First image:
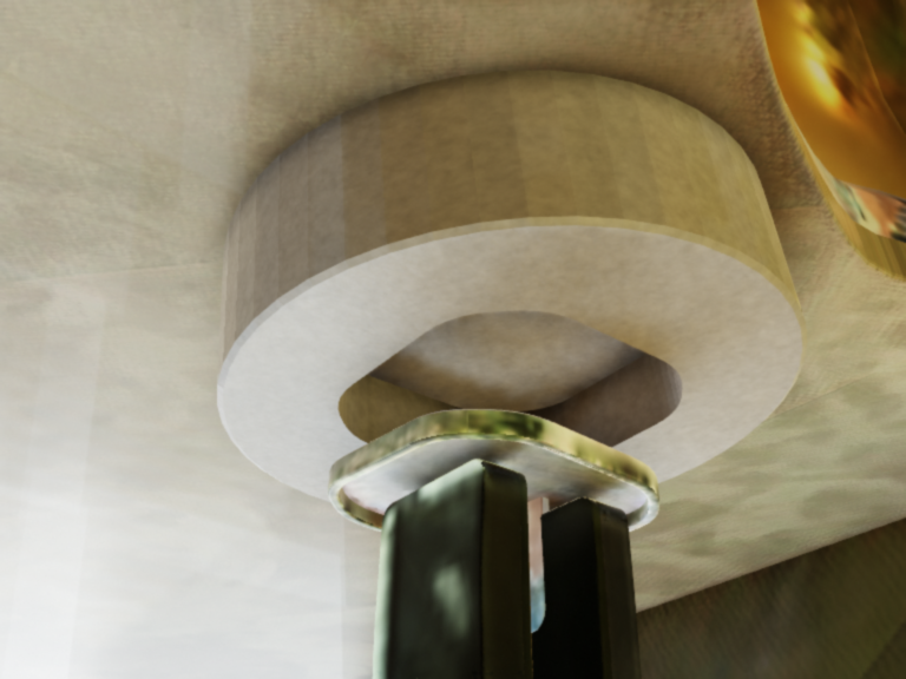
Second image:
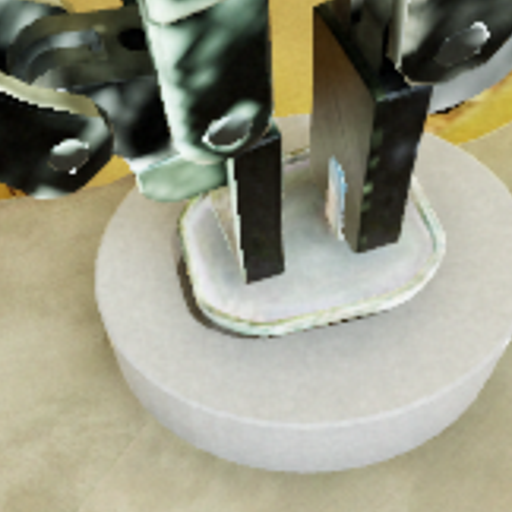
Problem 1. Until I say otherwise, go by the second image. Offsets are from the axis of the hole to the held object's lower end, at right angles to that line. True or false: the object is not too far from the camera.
True
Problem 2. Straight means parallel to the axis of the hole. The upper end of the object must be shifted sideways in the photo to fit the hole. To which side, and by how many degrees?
Right, 2°
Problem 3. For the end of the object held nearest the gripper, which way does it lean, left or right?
left
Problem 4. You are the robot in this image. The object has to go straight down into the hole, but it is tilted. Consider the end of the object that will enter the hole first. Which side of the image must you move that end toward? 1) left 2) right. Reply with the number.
1
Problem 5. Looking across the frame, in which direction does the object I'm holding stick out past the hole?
To the right.
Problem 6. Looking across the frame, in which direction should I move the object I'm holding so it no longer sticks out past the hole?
To the left.
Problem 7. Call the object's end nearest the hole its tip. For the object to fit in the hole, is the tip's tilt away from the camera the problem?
Yes
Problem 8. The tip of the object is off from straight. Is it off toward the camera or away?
away
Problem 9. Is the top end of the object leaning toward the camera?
Yes
